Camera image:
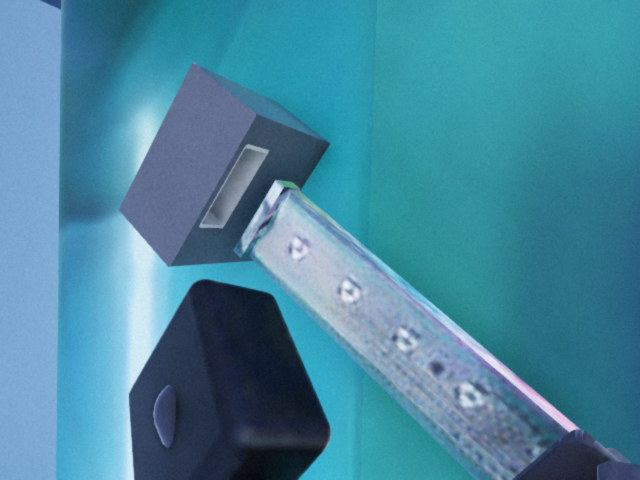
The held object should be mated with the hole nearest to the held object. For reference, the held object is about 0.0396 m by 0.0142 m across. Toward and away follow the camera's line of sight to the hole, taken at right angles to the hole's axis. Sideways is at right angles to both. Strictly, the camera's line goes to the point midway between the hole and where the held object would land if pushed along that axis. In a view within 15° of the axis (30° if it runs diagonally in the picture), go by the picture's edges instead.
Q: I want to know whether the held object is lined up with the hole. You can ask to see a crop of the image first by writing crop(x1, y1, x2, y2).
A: crop(140, 70, 500, 430)
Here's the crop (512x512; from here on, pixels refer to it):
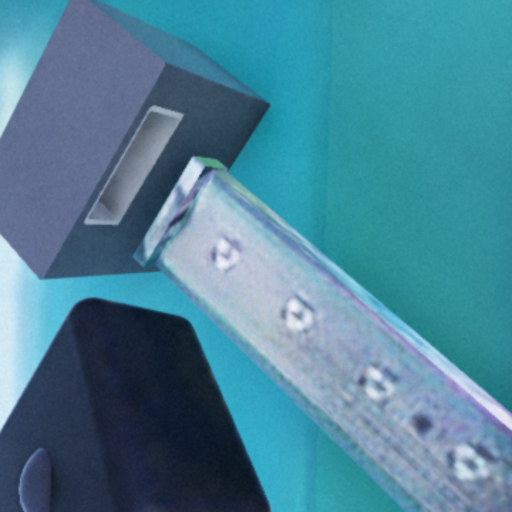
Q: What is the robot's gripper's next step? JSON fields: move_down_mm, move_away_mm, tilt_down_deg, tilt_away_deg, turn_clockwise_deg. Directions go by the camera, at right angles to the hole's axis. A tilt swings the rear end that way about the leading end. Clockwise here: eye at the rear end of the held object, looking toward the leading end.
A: {"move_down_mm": -0.4, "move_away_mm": -11.6, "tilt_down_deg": 0, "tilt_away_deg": -1, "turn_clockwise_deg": 1}
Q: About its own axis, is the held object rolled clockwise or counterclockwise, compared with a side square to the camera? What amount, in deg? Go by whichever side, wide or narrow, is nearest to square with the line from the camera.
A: Counterclockwise, 23°
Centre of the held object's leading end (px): (173, 208)
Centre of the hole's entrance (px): (133, 169)
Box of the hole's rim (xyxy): [87, 110, 180, 220]
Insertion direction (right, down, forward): [-0.69, -0.62, 0.38]
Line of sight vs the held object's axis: 61°
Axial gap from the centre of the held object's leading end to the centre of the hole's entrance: 13.6 mm
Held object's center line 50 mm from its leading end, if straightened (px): (282, 310)
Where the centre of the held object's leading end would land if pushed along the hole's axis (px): (147, 183)
